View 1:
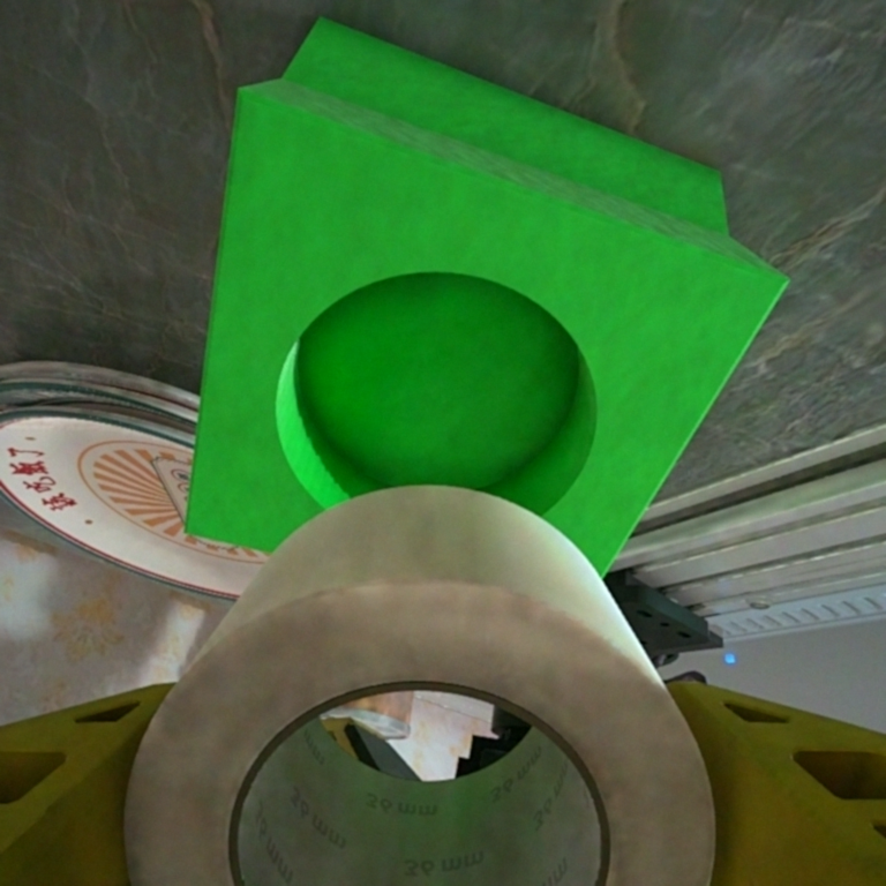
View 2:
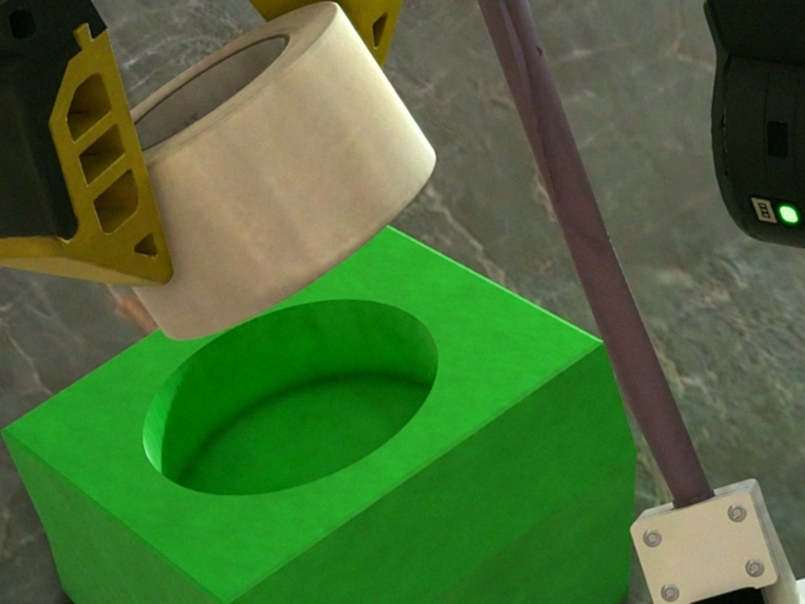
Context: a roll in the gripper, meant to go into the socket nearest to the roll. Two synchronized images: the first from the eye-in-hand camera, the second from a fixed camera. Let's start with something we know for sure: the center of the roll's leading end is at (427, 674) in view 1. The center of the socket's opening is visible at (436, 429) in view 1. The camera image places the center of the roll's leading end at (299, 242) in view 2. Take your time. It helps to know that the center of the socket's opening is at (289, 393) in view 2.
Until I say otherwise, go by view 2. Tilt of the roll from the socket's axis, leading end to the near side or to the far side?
near side
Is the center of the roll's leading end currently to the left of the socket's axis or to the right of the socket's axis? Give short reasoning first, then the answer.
Leading end at (299, 242), socket at (289, 393)
Gap along the axis ≈ 45.1 mm
Pushed straight in, it lands at (361, 412)
Its miss has a component of 60.7 px right
Scale that way ≈ 4.65 px/mm
Offset = 60.7 / 4.65 = 13.1 mm
So: right
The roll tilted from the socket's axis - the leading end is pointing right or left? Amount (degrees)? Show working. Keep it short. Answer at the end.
Leading end at (299, 242)
30 mm back along its center line: (217, 122)
If it were straight, that would be at (254, 120)
The difference has a component of 34.8 px left
At about 5.02 px/mm, that's 34.8 / 5.02 = 6.9 mm
Its tail end leans asin(6.9 / 30) = 13° that way, so its leading end points right
So: 13° right
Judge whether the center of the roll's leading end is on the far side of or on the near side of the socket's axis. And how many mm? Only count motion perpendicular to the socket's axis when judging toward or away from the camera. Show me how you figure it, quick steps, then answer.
View 2: leading end at (299, 242), socket at (289, 393)
View 1: leading end at (427, 674), socket at (436, 429)
Let g be the gap along the axis, d the offset away from view 2's camera, and s the offset to the right in view 2
s ≈ 13.1 mm
In view 2 it looks 28.0 mm out along the axis: 0.83 g + 0.56 d - 0.01 s = 28.0
In view 1 it looks 41.4 mm out along the axis: 0.52 g - 0.67 d + 0.53 s = 41.4
Solving: g = 45.0 mm, d = -16.5 mm
So: 16.5 mm to the near side
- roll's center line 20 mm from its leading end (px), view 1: (424, 755)
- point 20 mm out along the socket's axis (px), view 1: (434, 485)
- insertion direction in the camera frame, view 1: [0.01, -0.54, 0.84]
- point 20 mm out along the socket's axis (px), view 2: (261, 321)
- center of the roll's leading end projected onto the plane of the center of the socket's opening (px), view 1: (433, 507)
